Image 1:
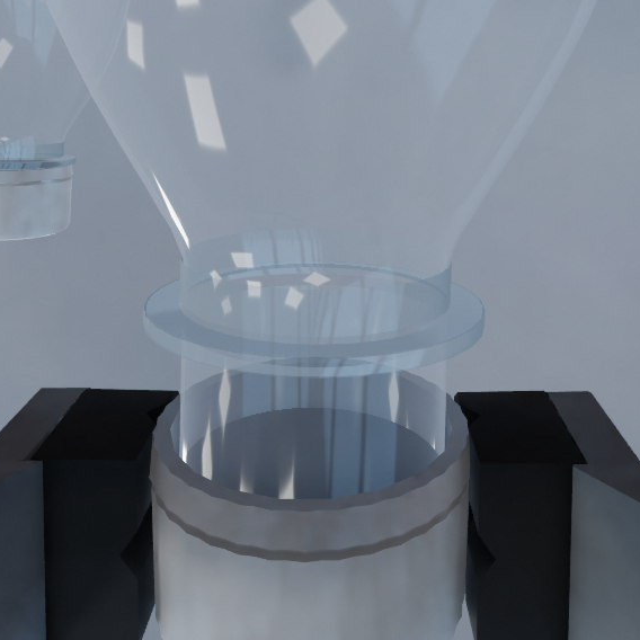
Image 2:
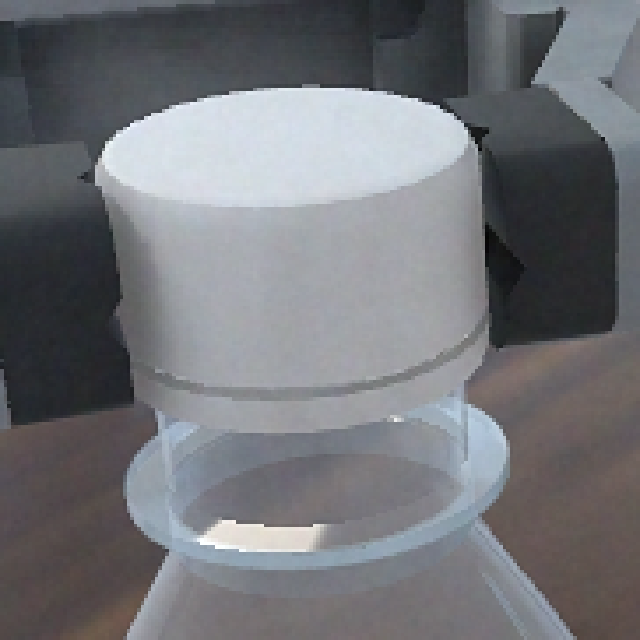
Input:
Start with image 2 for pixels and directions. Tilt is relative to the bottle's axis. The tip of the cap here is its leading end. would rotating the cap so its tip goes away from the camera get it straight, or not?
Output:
no
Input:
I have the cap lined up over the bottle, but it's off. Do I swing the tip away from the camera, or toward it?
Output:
Toward the camera.
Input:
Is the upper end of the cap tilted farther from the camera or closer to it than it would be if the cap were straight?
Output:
closer
